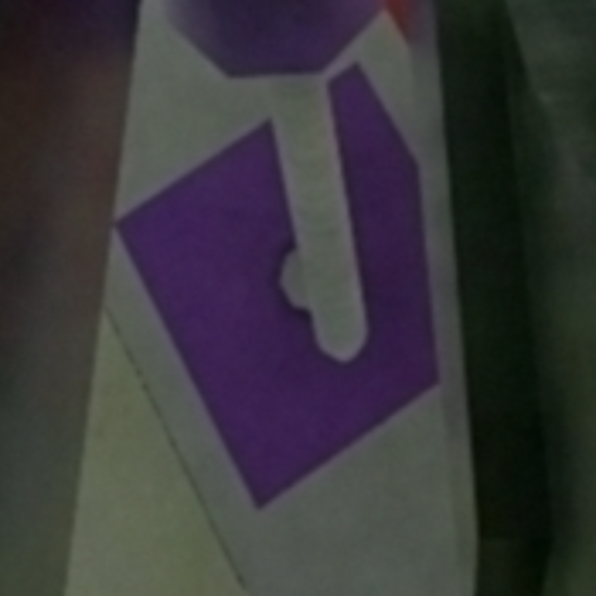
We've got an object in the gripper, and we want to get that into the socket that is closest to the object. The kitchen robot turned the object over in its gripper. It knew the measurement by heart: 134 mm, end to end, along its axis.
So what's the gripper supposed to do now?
Swing the object's tail end 20 degrees toward the bottom of the picture, pivoting on its leading end. Move the object 0.0059 m to the left and 0.0080 m toward the top of the picture. Then slide it straight in.

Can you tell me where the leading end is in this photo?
[344, 346]

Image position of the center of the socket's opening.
[309, 275]

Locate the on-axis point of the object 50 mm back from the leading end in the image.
[299, 104]

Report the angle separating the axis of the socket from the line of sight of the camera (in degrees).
6 degrees

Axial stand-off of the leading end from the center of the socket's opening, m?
Can't tell exactly from nearly end-on: about 0.0230 to 0.0500 m. A look from the side would help.

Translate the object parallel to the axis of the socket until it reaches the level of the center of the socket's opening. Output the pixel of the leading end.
[361, 353]
